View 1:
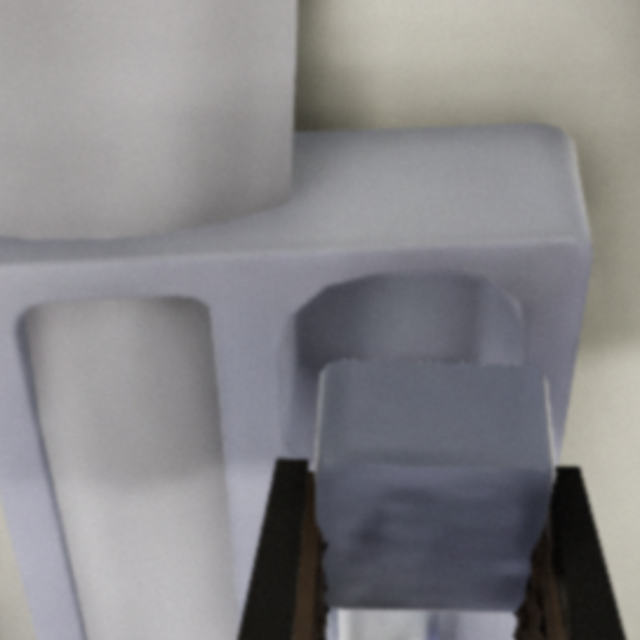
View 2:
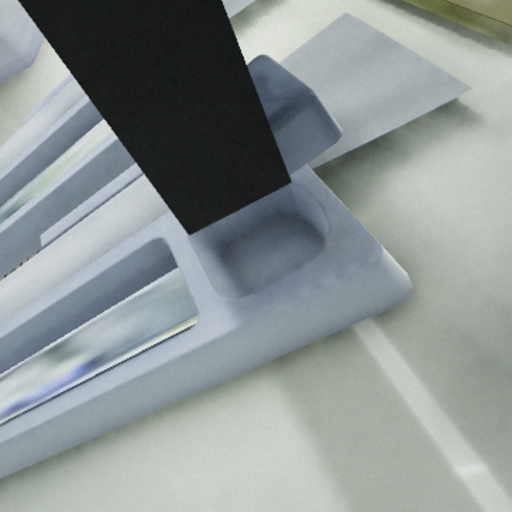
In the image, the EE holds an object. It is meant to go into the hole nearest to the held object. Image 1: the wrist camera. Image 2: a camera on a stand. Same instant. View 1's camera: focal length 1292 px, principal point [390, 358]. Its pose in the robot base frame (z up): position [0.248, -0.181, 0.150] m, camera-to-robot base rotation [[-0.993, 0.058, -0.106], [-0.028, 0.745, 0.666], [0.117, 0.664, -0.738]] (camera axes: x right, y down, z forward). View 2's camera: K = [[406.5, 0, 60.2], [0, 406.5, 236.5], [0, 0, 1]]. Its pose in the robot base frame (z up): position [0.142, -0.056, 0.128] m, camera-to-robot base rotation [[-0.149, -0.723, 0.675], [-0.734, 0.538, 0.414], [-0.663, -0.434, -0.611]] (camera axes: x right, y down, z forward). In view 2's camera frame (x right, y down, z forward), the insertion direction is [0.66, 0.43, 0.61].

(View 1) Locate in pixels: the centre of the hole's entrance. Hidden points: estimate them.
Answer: [404, 385]
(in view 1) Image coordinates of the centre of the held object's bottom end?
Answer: [427, 435]
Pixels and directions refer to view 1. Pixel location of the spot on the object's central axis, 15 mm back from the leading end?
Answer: [429, 530]
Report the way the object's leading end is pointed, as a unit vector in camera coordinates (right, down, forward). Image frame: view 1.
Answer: [0.01, -0.74, 0.67]
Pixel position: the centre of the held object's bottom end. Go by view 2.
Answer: [263, 154]
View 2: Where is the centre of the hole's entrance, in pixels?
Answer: [247, 234]
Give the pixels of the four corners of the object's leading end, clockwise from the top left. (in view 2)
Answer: [199, 165], [292, 90], [350, 138], [232, 221]
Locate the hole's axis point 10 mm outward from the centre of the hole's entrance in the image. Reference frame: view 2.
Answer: [235, 220]
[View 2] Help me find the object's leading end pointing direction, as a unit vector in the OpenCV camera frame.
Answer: [0.75, 0.46, 0.48]
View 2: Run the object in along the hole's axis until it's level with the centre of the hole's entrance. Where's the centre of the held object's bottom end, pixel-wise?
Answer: [294, 203]
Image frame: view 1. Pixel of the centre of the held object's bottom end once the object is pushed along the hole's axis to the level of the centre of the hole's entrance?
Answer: [401, 301]
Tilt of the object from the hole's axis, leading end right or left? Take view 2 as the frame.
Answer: Right
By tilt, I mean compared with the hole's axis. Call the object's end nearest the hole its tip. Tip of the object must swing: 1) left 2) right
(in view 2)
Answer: 1
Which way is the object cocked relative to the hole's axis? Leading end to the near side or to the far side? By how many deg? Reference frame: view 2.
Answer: Near side, 7.1°
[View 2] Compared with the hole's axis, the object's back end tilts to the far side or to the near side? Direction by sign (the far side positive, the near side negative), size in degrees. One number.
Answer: 7.1
